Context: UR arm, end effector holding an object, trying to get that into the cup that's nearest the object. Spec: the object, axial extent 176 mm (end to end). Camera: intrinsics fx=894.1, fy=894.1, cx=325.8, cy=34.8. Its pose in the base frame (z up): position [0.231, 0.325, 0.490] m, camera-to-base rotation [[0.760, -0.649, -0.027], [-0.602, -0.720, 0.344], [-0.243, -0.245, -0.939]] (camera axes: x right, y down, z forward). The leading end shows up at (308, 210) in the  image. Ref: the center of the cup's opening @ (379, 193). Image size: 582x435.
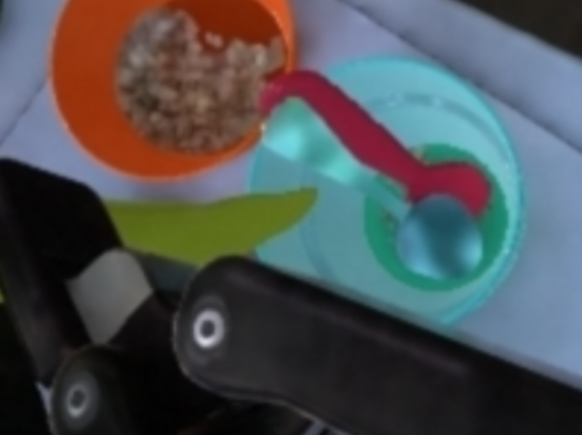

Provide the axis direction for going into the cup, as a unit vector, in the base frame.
[0.00, 0.00, -1.00]
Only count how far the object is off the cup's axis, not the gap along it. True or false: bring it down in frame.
False
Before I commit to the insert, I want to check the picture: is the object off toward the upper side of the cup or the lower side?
It's off toward the lower side in the picture.
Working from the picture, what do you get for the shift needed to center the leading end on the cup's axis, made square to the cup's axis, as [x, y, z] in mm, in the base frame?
[19.6, -8.6, 0.0]
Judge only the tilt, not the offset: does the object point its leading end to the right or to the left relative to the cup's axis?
right
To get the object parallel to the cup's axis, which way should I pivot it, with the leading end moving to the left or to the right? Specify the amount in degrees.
5° left
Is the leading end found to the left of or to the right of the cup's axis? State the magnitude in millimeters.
20.7 mm left
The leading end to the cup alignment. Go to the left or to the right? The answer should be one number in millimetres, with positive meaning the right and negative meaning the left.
+20.7
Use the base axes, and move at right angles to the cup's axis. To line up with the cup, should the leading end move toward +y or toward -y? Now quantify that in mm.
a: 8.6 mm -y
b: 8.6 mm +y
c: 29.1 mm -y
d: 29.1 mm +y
a
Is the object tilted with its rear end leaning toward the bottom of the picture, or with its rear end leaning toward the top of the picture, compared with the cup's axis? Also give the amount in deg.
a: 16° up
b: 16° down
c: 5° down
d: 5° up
c
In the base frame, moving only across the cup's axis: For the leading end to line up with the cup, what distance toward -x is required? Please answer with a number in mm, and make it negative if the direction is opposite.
-19.6
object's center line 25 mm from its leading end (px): (277, 213)
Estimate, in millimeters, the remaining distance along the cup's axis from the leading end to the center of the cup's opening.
Can't tell exactly when looking along the axis: probably 0 to 24 mm. A look from the side would help.
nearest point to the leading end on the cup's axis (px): (375, 191)
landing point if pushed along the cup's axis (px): (314, 212)
